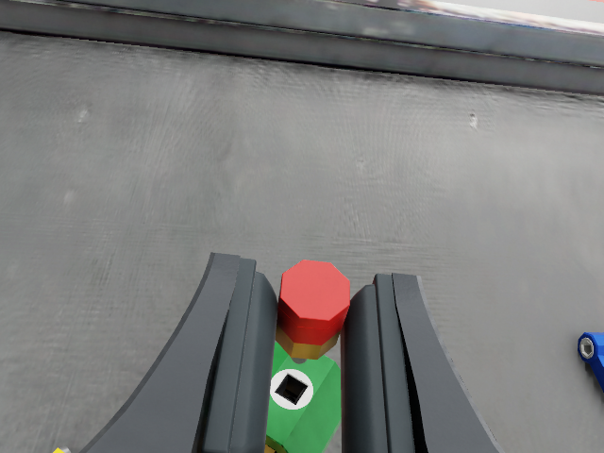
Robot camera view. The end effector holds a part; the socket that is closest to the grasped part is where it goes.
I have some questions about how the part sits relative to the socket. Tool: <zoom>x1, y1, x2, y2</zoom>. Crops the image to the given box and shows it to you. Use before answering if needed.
<zoom>210, 280, 370, 440</zoom>
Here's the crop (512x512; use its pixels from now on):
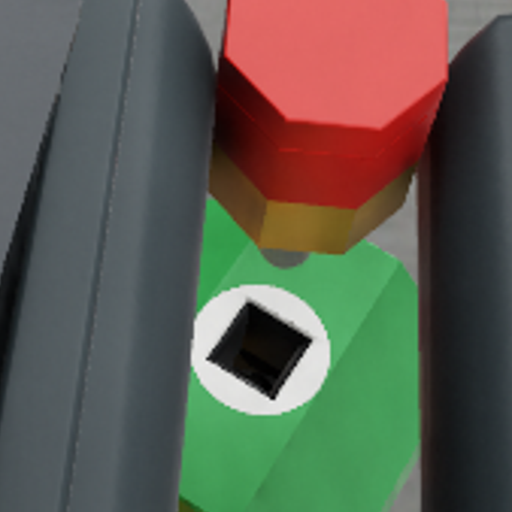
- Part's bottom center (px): (282, 251)
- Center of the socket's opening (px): (260, 348)
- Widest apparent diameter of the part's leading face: 52 px
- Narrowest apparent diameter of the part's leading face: 48 px
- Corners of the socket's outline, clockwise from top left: (248, 302), (309, 339), (272, 395), (210, 356)
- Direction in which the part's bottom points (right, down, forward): [-0.11, 0.63, 0.77]
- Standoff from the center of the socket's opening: 11.9 mm
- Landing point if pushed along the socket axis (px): (266, 320)
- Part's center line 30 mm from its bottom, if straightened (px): (335, 37)
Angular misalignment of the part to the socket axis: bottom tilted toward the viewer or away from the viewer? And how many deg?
Away, 7°
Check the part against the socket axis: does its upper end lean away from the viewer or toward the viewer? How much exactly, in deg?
Toward, 7°
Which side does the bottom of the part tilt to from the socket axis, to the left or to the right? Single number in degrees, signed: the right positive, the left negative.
0
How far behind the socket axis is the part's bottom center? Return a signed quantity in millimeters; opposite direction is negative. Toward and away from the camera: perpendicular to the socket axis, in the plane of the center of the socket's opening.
2.9
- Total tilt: 7°
